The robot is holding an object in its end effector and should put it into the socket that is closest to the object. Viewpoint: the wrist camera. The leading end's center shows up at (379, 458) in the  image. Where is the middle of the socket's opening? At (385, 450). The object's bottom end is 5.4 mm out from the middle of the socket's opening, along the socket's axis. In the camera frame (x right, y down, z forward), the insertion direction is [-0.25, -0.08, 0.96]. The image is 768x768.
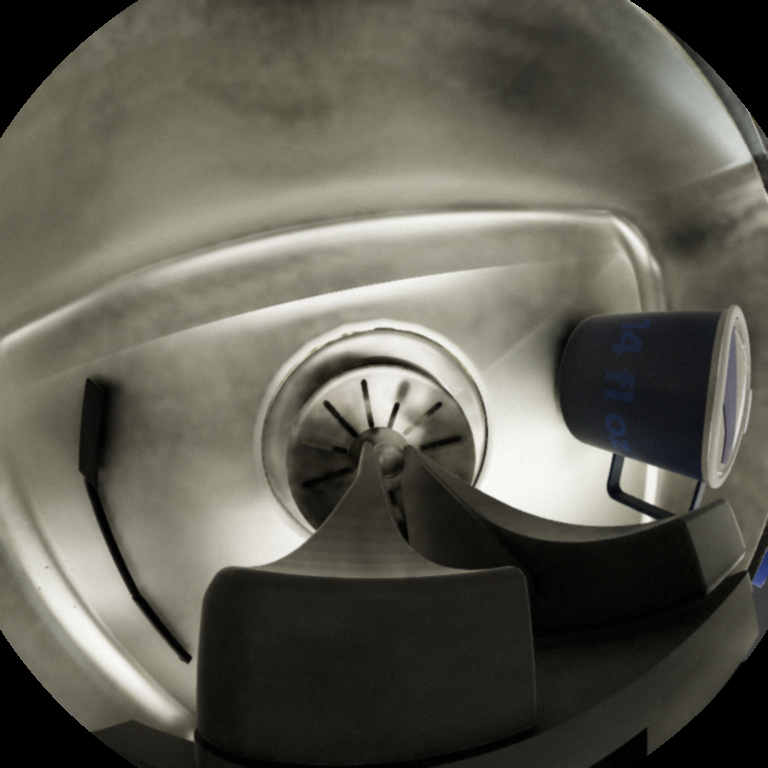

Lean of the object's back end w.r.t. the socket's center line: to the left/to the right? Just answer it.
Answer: Left
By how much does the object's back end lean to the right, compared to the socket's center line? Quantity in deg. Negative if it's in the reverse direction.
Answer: -3
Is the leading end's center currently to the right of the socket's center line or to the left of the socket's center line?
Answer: Left
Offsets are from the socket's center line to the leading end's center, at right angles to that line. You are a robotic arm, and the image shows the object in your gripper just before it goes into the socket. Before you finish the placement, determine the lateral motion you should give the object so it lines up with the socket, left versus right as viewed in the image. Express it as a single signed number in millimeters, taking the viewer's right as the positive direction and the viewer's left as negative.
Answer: +4 mm
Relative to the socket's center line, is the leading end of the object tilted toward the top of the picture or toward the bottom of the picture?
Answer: Down
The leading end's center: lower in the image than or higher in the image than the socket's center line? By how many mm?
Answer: Lower, 2 mm
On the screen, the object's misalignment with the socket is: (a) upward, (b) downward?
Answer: (b) downward
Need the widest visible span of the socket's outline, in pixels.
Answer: 239 px
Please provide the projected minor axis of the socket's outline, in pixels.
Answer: 223 px
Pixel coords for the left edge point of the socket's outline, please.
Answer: (258, 456)
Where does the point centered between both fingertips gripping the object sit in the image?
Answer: (384, 449)
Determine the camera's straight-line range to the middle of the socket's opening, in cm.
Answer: 15.3 cm
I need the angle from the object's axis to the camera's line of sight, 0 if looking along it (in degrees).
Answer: 12 degrees
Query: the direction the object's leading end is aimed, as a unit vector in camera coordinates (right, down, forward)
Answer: [-0.20, 0.14, 0.97]
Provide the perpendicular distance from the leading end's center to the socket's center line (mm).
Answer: 5 mm
